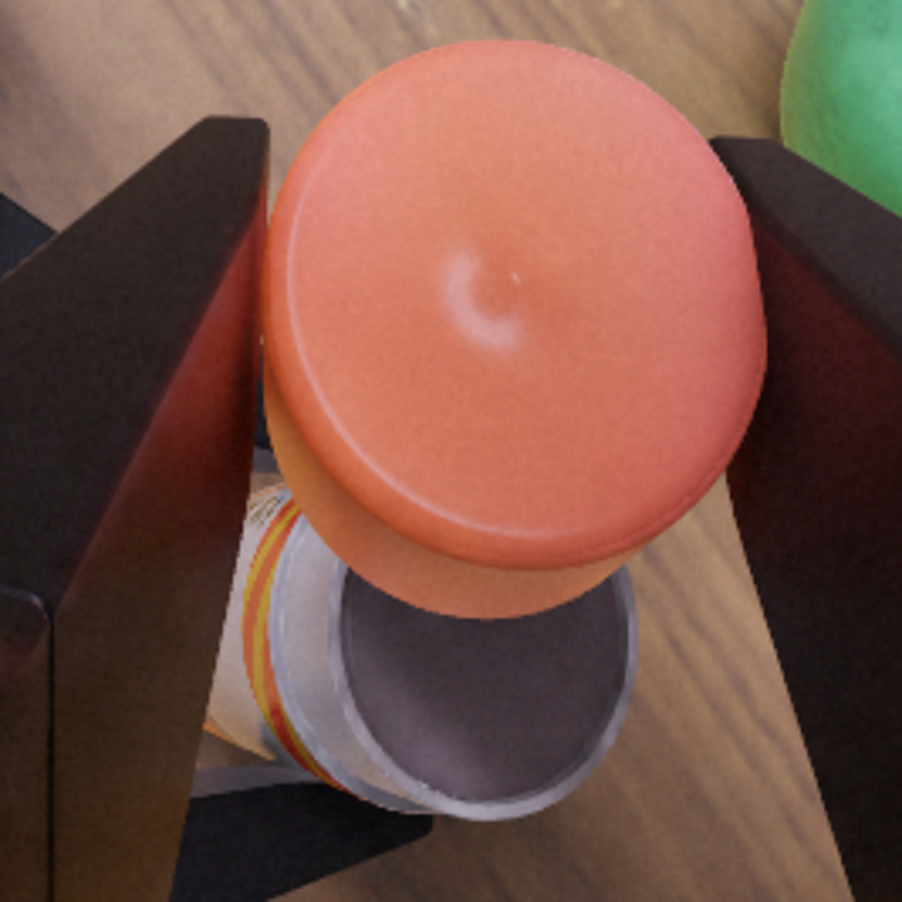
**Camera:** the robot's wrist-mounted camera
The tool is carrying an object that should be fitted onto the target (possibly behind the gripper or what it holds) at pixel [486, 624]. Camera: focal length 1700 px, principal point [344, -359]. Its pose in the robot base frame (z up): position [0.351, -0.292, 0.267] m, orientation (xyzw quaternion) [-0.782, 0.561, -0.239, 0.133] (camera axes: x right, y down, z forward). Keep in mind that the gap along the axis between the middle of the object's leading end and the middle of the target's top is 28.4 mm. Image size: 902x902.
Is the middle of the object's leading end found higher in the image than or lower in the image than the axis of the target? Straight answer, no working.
higher

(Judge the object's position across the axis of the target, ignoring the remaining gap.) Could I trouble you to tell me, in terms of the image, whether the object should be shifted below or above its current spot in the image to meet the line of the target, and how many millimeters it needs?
Below, 15.3 mm

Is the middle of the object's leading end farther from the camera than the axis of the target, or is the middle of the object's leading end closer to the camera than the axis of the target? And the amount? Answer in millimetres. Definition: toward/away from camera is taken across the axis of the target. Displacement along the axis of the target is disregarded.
6.9 mm closer

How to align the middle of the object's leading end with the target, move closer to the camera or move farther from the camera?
farther

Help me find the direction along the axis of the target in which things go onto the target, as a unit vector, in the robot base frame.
[0.00, 0.00, -1.00]

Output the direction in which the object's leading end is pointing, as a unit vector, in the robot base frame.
[-0.03, -0.22, -0.98]

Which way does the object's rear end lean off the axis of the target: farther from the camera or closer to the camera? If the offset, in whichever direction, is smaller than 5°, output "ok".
closer

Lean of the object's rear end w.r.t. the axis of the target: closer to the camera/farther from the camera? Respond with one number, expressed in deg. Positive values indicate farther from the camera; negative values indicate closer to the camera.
-10.8

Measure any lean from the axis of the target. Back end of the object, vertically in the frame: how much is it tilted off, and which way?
6.5°, up

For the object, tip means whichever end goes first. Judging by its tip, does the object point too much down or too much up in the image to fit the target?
down

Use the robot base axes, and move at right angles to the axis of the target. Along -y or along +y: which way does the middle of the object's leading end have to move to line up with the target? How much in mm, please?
12.3 mm -y

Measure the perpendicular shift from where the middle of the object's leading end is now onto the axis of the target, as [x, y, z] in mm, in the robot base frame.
[-11.5, -12.3, 0.0]
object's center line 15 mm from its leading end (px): [498, 320]
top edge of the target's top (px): [460, 443]
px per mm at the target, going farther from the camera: 12.7
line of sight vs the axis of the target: 17.1°
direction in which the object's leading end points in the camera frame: [-0.02, 0.56, 0.83]
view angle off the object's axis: 12.2°
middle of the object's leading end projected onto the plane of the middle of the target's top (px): [371, 414]
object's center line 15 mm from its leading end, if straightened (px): [552, 345]
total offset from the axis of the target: 16.8 mm
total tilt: 12.6°
